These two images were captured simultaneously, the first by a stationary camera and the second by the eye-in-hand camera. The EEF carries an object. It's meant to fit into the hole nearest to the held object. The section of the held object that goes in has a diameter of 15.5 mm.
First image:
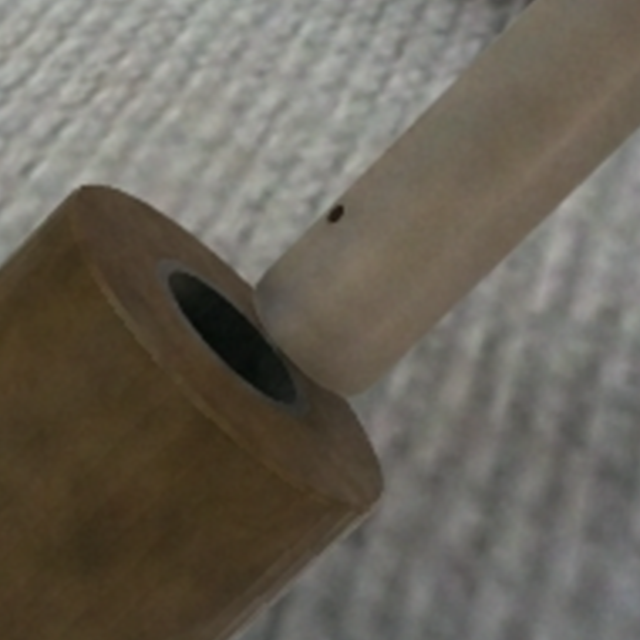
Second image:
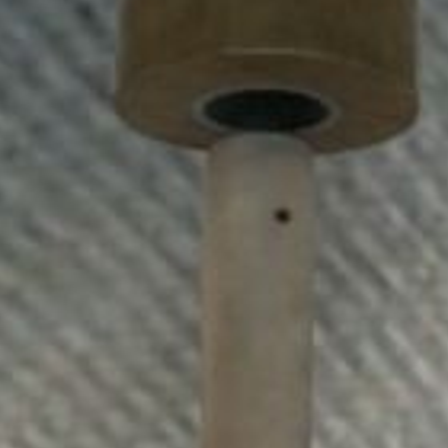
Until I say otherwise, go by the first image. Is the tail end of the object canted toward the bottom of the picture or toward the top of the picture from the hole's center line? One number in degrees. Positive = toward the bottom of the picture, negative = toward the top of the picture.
-1
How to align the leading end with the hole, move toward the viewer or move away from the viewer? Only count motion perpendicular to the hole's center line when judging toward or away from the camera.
Toward
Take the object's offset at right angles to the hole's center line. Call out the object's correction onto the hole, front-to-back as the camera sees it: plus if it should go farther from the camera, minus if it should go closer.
-6.2 mm
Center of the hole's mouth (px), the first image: [232, 335]
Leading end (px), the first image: [297, 349]
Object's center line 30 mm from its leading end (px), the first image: [511, 137]
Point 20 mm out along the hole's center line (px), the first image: [380, 190]
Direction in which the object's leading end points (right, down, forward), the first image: [-0.69, 0.71, 0.15]
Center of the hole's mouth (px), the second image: [266, 111]
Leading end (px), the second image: [260, 144]
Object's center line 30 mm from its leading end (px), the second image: [257, 344]
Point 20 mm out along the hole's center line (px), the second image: [262, 248]
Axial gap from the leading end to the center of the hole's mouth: 0.22 cm
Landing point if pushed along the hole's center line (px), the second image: [260, 131]
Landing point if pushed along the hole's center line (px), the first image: [282, 364]
